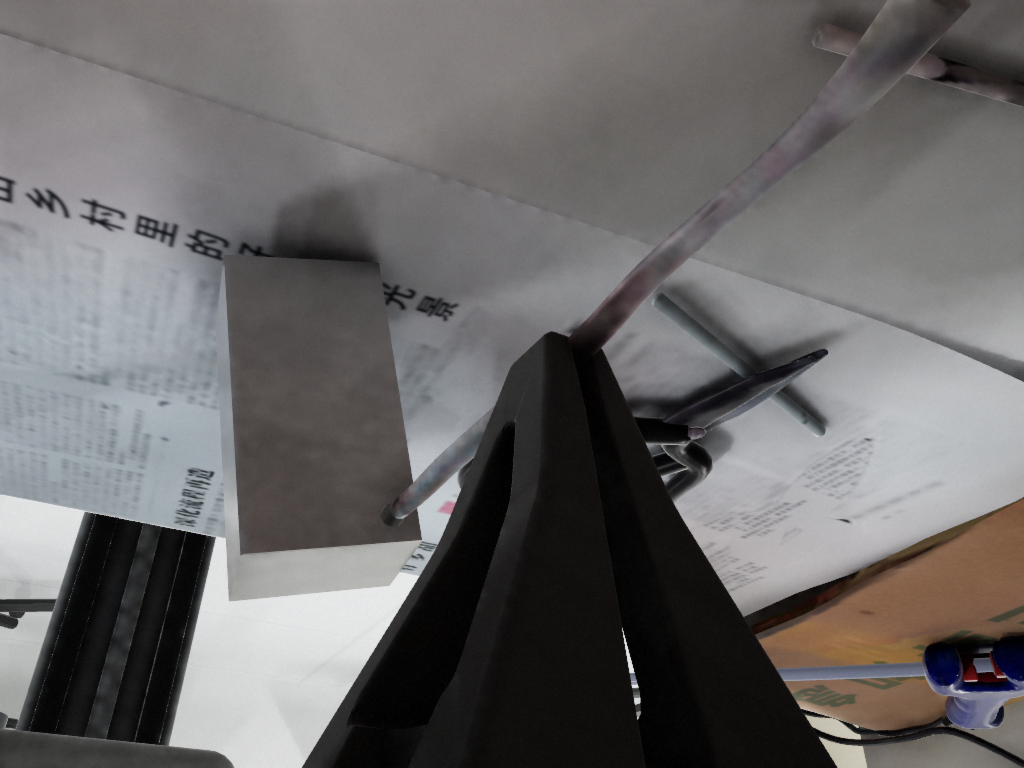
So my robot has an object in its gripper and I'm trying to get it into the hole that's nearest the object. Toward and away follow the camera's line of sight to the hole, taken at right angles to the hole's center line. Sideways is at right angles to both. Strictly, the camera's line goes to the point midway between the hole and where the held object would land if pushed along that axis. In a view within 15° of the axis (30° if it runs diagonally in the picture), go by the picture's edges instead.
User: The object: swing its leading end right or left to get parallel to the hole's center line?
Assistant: right

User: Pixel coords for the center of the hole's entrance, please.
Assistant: (392, 515)

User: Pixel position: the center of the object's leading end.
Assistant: (399, 509)

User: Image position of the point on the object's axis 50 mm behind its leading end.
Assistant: (489, 424)

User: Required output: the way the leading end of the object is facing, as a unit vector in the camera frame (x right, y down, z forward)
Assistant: [-0.44, 0.43, 0.79]

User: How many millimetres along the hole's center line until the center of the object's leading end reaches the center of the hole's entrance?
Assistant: 6.0 mm

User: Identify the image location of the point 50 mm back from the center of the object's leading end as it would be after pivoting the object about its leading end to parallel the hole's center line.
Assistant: (461, 408)

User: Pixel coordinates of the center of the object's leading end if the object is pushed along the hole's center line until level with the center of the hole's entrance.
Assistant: (393, 518)
